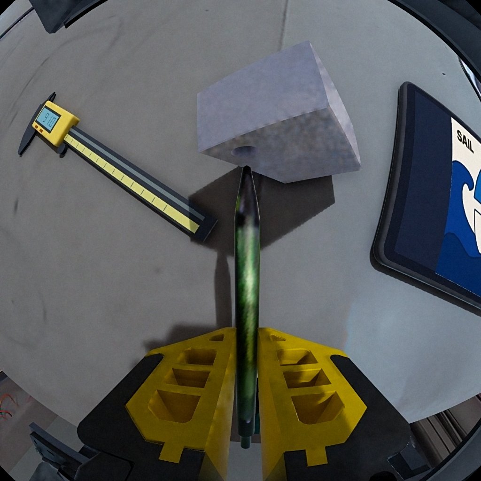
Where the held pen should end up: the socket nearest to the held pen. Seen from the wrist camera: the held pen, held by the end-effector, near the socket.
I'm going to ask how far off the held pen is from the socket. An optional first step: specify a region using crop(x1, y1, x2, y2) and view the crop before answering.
crop(200, 110, 330, 240)
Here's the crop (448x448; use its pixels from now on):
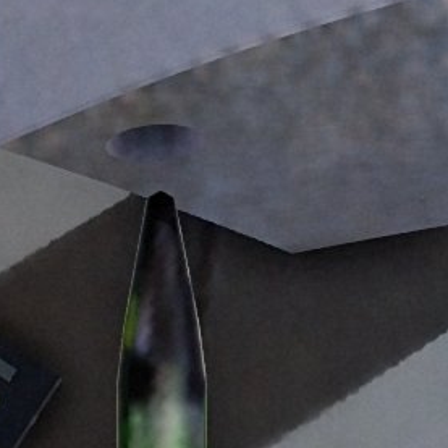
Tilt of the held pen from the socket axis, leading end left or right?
right
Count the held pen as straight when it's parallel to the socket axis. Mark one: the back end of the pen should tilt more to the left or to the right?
right
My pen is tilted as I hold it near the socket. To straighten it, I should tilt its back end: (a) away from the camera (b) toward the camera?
b
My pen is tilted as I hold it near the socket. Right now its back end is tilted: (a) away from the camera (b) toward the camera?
a
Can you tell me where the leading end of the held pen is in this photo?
(160, 189)
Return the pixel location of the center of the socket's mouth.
(155, 144)
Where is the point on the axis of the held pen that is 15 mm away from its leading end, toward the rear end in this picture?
(161, 326)
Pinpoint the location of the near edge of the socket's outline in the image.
(153, 124)
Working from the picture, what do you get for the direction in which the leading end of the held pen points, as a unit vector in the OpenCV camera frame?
[-0.01, -1.00, -0.09]
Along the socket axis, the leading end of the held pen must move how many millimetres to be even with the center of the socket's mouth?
5.3 mm
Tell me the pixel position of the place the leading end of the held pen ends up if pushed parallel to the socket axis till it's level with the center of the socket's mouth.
(156, 145)
